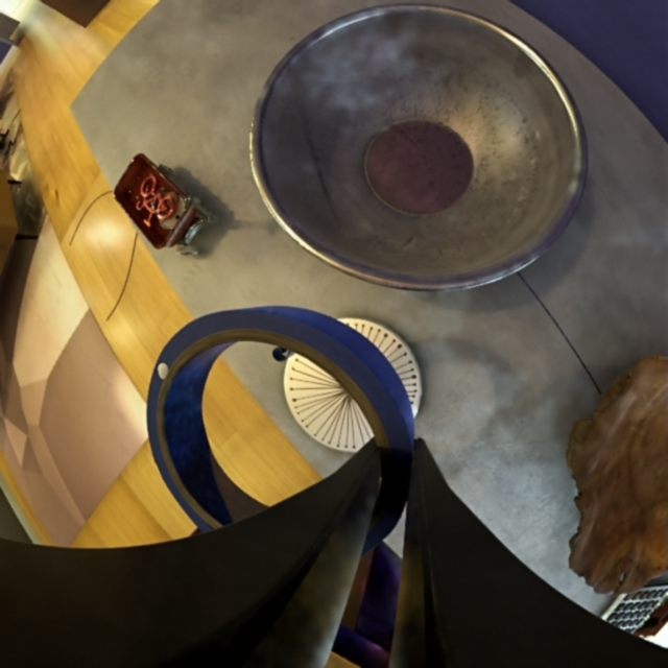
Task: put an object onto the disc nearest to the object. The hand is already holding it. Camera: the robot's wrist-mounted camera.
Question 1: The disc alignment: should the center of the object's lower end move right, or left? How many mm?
left, 0.5 mm
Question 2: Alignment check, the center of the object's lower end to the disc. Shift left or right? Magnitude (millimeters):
left, 0.5 mm
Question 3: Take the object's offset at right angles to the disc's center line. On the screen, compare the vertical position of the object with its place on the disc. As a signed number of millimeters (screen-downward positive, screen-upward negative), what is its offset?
-13.5 mm
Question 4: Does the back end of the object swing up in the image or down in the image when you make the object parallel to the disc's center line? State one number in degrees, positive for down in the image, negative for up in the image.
-2
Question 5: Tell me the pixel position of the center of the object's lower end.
(284, 433)
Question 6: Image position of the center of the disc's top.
(349, 388)
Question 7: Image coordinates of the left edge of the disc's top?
(283, 383)
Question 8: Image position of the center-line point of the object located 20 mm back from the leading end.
(260, 457)
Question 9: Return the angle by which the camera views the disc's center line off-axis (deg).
18°
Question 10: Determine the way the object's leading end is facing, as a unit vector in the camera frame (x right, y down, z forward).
[0.25, -0.12, 0.96]
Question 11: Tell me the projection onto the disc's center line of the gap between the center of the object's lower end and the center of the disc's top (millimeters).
124.5 mm
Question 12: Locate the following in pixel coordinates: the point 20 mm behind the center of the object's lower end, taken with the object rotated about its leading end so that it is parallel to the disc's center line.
(260, 455)
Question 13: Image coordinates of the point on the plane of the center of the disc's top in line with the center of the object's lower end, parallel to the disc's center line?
(350, 370)
